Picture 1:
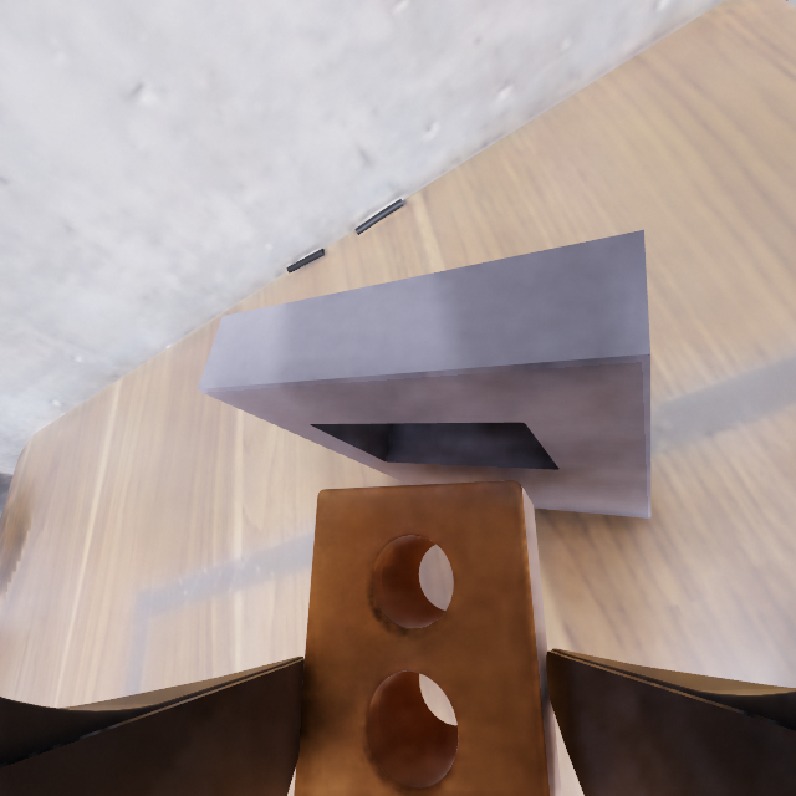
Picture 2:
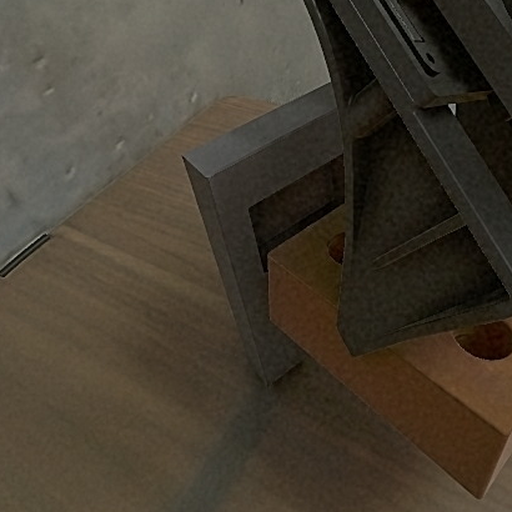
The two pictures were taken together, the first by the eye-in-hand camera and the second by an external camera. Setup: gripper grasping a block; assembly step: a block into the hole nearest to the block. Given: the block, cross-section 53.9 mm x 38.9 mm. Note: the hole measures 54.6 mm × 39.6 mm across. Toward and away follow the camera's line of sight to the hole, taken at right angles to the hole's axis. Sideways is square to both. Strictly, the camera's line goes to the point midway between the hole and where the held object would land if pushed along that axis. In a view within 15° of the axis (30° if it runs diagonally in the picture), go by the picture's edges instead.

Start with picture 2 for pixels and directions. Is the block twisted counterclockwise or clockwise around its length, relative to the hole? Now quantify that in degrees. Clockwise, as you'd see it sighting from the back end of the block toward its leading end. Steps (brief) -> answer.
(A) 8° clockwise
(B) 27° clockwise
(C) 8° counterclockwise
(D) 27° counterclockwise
Across its leading end, its midline runs from [266, 287] to [351, 228]
Matched to the hole, that would run from [267, 293] to [351, 222]
So it's rolled about 8° clockwise
Final answer: A

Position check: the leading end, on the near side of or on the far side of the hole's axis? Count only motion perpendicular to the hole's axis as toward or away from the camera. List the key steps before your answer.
Picture 2: leading end at [312, 255], hole at [306, 211]
Picture 1: leading end at [432, 494], hole at [436, 447]
Let g be the gap along the axis, d the offset away from picture 2's camera, and s the offset downward in picture 2
s ≈ 13.6 mm
In picture 2 it looks 14.0 mm out along the axis: 0.78 g + 0.63 d - 0.02 s = 14.0
In picture 1 it looks 0.4 mm across the axis (right is positive): 0.81 d - 0.59 s = 0.4
Solving: g = 9.9 mm, d = 10.4 mm
Final answer: Far side

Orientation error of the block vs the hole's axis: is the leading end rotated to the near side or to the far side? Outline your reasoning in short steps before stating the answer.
If it were straight, the block would be seen about 54° from end-on
It's seen about 61° from end-on
Its back end leans 61 - 54 = 7° to the far side, so its leading end points to the near side
Final answer: Near side

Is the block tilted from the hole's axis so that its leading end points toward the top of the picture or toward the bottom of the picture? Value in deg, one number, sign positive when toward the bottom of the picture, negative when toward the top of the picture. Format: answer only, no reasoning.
5

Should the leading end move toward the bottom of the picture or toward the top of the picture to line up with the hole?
Up
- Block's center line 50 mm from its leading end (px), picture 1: [435, 698]
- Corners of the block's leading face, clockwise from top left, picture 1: [316, 488], [520, 479], [533, 500], [374, 505]
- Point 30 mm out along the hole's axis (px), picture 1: [421, 569]
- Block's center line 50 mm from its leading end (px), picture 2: [404, 321]
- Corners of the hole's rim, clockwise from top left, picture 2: [247, 208], [349, 149], [355, 214], [264, 273]
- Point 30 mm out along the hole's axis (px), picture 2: [351, 247]
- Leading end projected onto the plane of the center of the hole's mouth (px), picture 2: [298, 244]
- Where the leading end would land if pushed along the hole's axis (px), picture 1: [436, 461]

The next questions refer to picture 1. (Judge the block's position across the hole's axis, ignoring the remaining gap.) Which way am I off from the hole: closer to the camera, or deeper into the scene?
Deeper into the scene.

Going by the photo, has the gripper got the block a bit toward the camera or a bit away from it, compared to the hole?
A bit away from the camera, 17.1 mm.

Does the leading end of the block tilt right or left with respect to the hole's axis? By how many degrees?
Left, 8°

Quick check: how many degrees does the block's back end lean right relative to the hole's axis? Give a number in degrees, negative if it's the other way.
8
